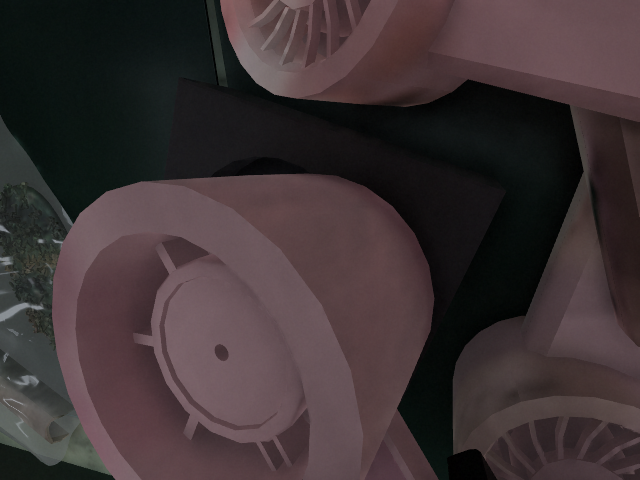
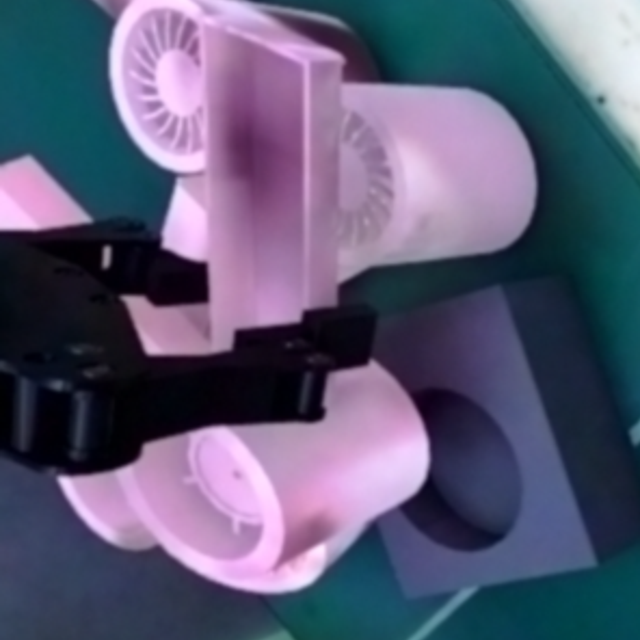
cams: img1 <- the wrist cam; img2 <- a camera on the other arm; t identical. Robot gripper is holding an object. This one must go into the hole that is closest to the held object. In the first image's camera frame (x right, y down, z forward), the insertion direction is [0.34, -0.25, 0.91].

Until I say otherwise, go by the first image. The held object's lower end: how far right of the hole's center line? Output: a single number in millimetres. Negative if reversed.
26
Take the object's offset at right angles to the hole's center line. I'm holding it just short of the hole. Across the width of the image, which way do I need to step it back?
To the left.
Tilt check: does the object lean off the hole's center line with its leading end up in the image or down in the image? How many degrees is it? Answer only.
down, 3°
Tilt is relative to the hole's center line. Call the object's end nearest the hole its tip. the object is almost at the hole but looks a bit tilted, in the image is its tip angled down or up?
its tip is angled down.
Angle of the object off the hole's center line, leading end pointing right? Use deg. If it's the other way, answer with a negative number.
7
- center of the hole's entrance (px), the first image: (265, 253)
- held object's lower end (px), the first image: (316, 289)
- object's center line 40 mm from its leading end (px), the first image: (209, 360)
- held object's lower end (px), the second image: (354, 426)
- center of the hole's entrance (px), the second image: (450, 471)
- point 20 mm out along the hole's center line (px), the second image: (397, 490)
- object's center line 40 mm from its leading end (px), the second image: (226, 479)
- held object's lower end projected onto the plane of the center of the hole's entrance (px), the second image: (412, 410)
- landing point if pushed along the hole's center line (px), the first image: (340, 264)
